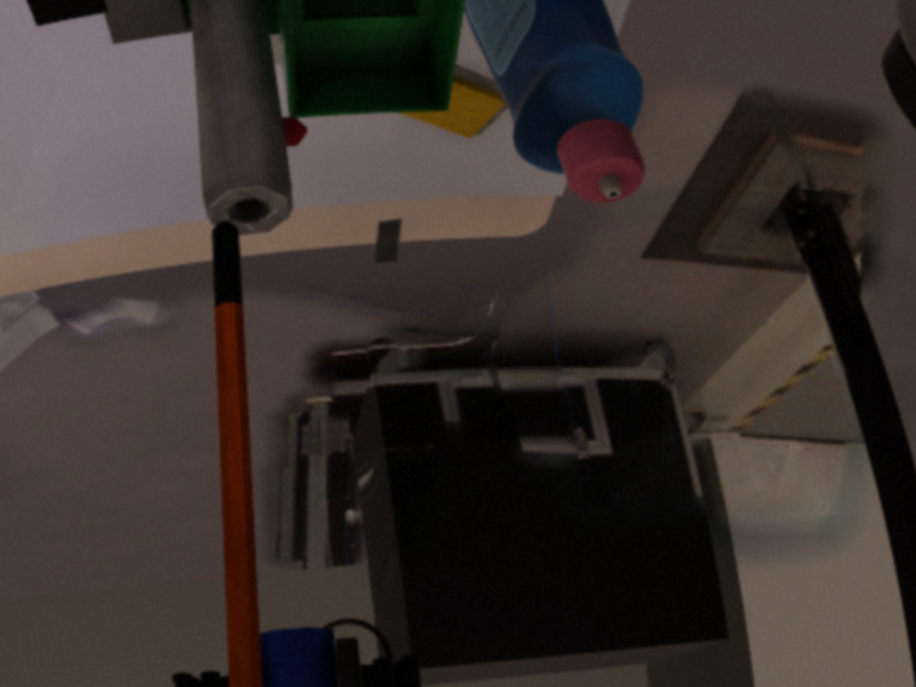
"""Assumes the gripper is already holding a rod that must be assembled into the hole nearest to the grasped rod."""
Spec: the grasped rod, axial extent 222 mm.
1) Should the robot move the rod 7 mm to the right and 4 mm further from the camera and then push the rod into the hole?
Yes. It's already straight, so go ahead.
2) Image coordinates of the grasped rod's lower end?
[225, 225]
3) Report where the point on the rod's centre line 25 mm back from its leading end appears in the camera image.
[228, 301]
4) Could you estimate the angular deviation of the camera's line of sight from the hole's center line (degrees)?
51
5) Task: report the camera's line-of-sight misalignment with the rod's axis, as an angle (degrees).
51
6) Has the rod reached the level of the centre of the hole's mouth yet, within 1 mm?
no
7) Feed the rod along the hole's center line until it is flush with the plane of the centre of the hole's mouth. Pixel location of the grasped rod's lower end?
[223, 205]
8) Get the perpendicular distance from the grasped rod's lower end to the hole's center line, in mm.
8
